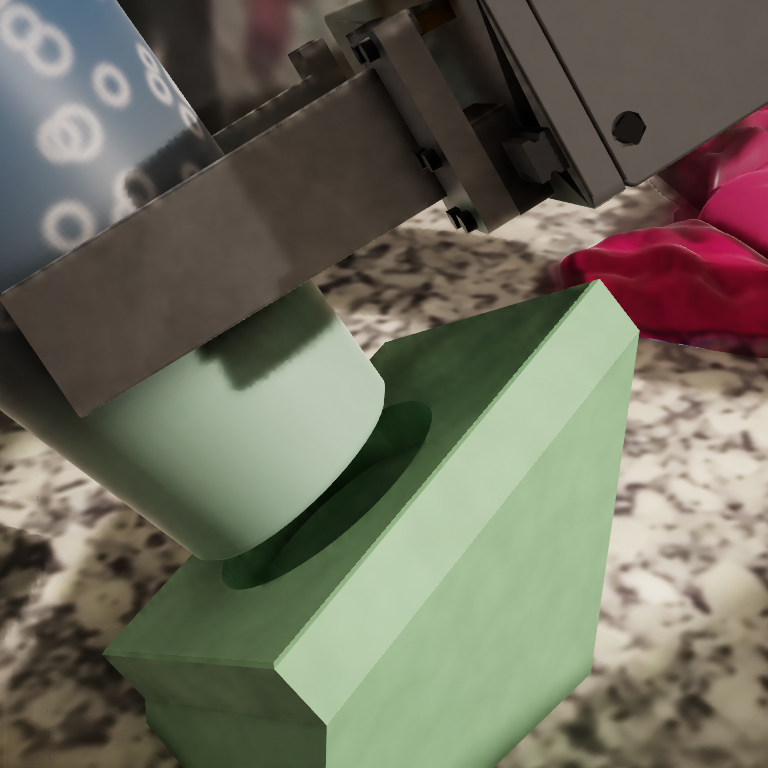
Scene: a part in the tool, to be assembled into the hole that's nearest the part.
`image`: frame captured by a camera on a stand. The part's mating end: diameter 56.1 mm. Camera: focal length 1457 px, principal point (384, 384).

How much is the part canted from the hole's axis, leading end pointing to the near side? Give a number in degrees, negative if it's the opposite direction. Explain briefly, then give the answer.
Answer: If it were straight, the part would be seen about 74° from end-on
It's seen about 74° from end-on
Its rear end leans 74 - 74 = 0°
So: 0
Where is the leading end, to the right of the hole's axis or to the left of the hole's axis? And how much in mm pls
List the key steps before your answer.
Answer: Leading end at (294, 471), hole at (325, 491)
Gap along the axis ≈ 7.1 mm
Pushed straight in, it lands at (315, 495)
Its miss has a component of 9.6 px left
Scale that way ≈ 4.73 px/mm
Offset = 9.6 / 4.73 = 2.0 mm
So: Left, 2.0 mm
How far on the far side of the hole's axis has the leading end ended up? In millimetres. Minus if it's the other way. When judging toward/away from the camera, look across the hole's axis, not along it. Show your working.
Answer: Leading end at (294, 471), hole at (325, 491)
Gap along the axis ≈ 7.1 mm
Pushed straight in, it lands at (315, 495)
Its miss has a component of 3.9 px to the far side
Scale that way ≈ 1.38 px/mm
Offset = 3.9 / 1.38 = 2.8 mm
So: 2.8
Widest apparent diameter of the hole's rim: 271 px
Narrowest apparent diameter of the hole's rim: 80 px
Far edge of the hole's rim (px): (301, 464)
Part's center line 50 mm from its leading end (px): (128, 300)
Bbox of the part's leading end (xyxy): [202, 383, 388, 565]
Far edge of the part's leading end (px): (273, 447)
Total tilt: 3°
